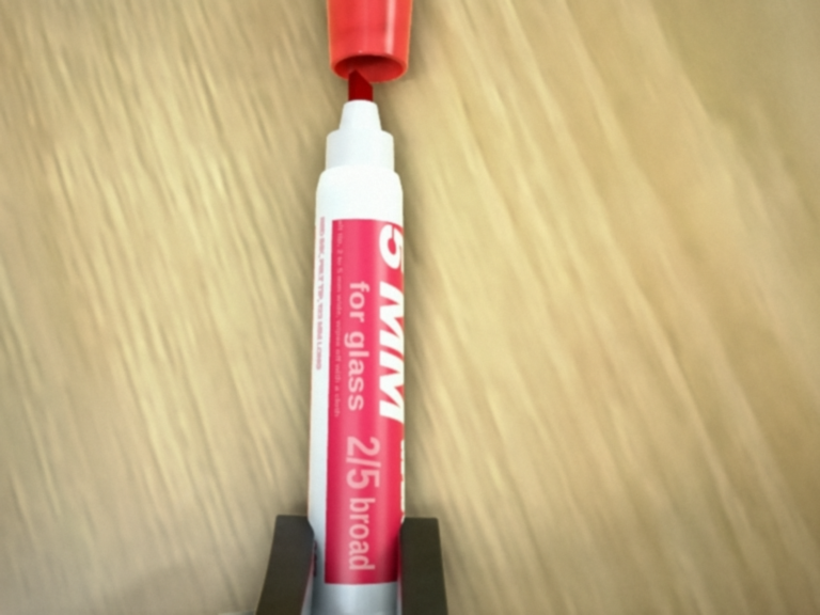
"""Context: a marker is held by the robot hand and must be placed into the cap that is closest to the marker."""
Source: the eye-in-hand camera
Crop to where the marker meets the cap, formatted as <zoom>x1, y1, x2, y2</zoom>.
<zoom>270, 0, 500, 230</zoom>
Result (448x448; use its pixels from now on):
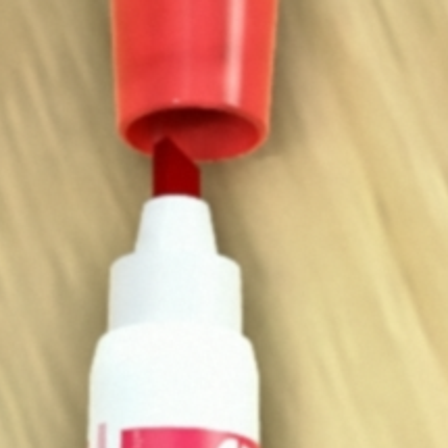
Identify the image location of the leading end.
(170,143)
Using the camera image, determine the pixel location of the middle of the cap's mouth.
(192,134)
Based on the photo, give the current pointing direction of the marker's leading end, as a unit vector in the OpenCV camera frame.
[0.00, -0.99, 0.15]
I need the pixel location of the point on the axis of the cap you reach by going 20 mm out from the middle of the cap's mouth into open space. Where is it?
(189,327)
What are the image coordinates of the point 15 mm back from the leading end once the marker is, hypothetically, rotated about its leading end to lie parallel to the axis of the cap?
(168,288)
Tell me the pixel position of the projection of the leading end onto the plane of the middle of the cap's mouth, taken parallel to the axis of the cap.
(170,132)
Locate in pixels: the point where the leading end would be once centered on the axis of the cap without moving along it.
(192,144)
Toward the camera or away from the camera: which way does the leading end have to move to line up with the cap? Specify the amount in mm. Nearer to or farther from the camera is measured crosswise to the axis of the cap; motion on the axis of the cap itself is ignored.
0 mm
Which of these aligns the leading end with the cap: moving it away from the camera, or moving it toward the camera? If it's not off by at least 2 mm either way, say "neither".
neither
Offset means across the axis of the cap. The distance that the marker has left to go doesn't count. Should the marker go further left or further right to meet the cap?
right
